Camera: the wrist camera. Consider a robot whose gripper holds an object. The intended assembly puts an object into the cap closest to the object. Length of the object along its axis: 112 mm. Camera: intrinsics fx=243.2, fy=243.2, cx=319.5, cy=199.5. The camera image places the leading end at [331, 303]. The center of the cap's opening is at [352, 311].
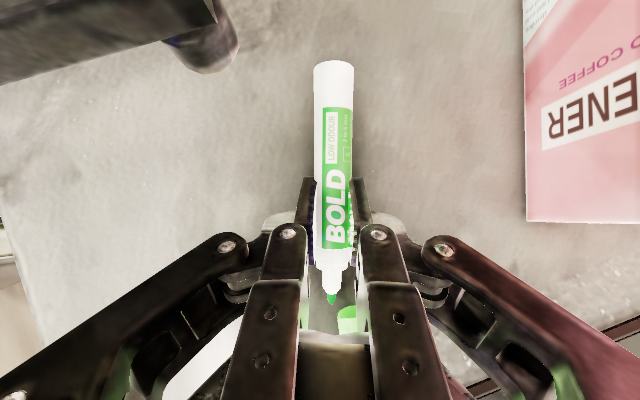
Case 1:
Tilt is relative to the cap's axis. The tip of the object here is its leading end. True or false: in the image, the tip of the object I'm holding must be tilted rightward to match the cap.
True
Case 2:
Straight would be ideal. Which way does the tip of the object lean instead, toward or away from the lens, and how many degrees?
Away from the lens, 9°
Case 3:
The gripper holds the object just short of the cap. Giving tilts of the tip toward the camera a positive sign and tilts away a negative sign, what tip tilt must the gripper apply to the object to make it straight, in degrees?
+9°
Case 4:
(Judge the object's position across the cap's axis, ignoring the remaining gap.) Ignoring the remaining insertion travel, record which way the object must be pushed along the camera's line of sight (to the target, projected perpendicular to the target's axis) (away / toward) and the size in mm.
Toward, 4 mm
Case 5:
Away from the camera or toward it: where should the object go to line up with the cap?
Toward it
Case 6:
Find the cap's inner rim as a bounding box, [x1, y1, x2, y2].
[338, 305, 366, 318]
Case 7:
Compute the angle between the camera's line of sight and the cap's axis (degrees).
69
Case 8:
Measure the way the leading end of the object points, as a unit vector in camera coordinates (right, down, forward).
[0.00, 1.00, 0.08]
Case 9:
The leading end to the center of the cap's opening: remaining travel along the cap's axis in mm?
4 mm
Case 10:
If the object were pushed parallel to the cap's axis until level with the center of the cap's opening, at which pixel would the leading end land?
[333, 312]
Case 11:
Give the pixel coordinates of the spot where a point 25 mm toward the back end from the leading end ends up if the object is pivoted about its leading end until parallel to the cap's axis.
[320, 254]
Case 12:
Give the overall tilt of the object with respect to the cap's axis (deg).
15
